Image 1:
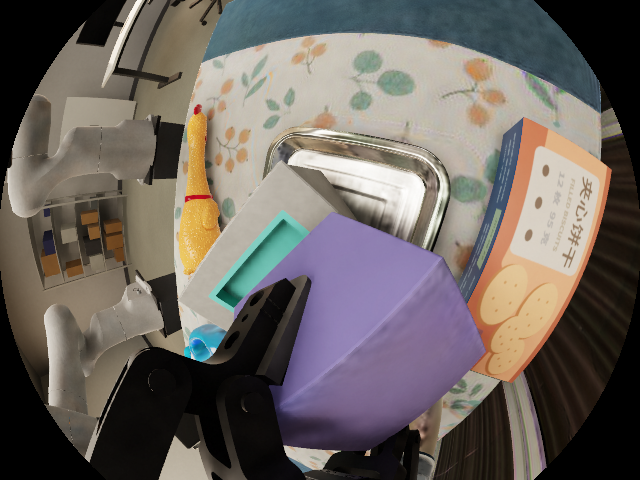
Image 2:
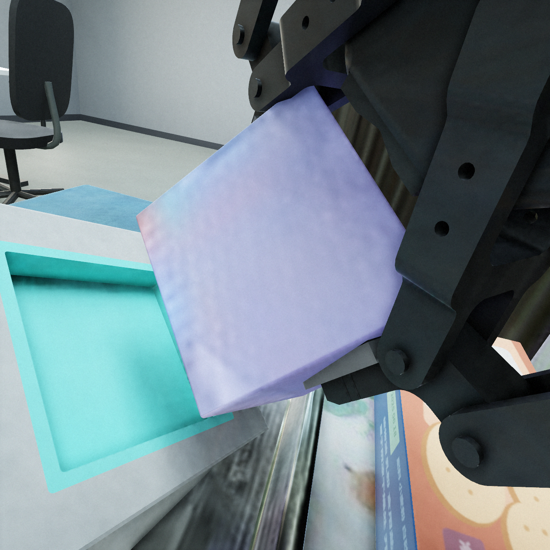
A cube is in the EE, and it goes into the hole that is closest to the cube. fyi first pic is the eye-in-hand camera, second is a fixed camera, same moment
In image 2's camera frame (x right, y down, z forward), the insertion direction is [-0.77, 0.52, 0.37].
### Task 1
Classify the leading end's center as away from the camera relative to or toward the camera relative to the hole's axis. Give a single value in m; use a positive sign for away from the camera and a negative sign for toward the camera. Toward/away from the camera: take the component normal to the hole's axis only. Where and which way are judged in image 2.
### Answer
0.0158
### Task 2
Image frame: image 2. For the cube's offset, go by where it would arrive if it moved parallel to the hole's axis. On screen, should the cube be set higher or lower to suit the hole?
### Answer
higher
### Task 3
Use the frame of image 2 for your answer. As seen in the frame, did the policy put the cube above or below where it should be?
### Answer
Below
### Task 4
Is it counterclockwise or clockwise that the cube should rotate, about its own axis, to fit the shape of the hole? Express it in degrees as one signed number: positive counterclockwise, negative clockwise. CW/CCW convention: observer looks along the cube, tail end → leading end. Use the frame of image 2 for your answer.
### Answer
4
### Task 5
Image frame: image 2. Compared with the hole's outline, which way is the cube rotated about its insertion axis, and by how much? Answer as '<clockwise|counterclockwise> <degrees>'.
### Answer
clockwise 4
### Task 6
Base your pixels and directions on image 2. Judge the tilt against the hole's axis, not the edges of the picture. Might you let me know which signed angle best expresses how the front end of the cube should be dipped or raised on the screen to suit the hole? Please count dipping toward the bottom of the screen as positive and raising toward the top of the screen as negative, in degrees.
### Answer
+2°
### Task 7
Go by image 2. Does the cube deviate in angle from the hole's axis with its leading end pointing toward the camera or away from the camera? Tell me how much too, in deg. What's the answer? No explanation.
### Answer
Toward, 4 degrees
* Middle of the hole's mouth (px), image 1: (288, 289)
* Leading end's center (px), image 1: (327, 299)
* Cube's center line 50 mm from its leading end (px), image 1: (370, 361)
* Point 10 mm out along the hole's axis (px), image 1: (290, 297)
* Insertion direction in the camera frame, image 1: [-0.24, -0.30, 0.93]
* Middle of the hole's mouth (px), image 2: (131, 343)
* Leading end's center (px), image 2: (229, 317)
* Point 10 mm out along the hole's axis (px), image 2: (148, 331)
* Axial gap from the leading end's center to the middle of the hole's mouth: 0.0312 m
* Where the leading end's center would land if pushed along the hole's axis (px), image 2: (175, 353)
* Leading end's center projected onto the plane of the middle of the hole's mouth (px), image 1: (314, 274)
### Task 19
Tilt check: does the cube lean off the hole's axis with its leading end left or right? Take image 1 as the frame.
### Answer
Left
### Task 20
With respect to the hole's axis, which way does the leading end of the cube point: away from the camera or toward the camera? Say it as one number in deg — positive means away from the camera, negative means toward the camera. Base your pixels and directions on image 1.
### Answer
1
